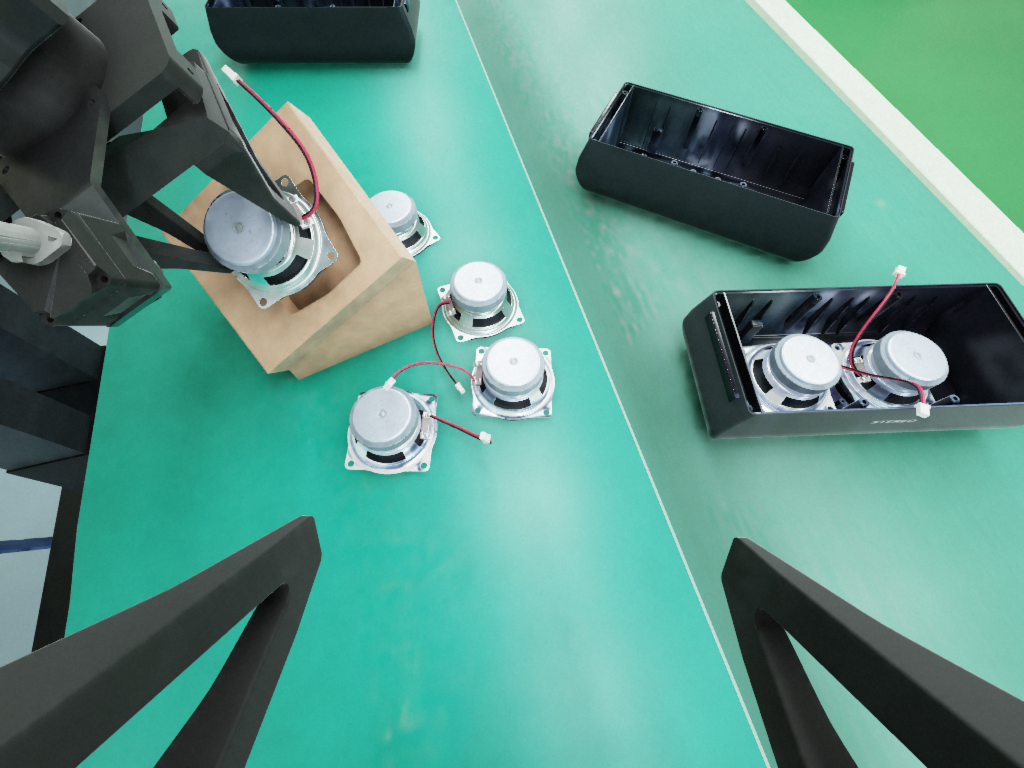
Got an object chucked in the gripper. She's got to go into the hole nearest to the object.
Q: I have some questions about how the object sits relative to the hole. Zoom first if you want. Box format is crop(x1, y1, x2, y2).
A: crop(130, 70, 410, 350)
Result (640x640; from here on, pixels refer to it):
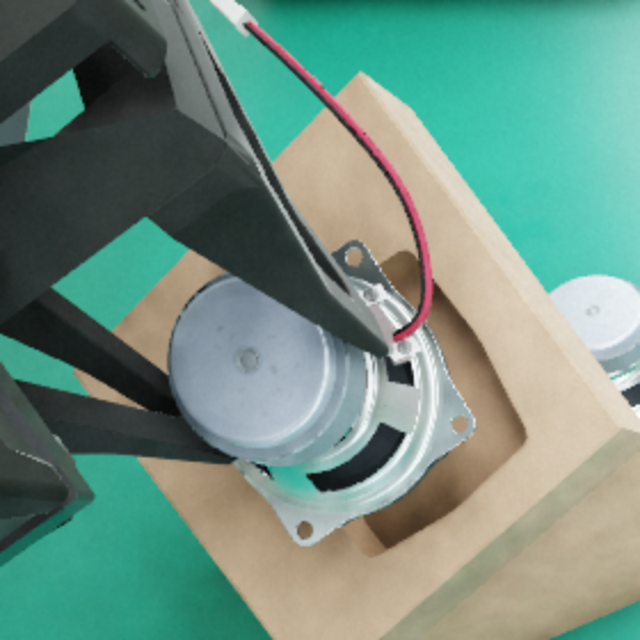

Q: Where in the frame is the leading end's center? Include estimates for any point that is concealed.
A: [336, 398]

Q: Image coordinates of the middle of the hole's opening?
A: [387, 407]

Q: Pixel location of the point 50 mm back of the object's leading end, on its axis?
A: [203, 341]

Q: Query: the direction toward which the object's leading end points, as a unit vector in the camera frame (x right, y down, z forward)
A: [0.07, -0.06, 1.00]

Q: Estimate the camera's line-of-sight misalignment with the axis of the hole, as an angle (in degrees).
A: 35 degrees

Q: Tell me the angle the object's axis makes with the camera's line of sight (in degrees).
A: 34 degrees

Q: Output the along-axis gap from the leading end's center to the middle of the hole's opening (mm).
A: 17.4 mm

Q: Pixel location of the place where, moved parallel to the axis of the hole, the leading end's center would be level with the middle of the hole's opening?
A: [376, 408]

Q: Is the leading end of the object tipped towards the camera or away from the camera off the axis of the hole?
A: away

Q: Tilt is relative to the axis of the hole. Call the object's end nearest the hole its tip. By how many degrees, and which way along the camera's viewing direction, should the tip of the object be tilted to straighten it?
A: 4° toward the camera

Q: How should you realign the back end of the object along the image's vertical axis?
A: Tilt it down

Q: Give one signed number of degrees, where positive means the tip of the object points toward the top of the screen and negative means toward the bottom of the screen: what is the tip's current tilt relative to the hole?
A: -6

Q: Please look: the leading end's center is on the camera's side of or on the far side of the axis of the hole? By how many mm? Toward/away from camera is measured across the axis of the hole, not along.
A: far side, 3.5 mm

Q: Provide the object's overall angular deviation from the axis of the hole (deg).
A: 7 degrees
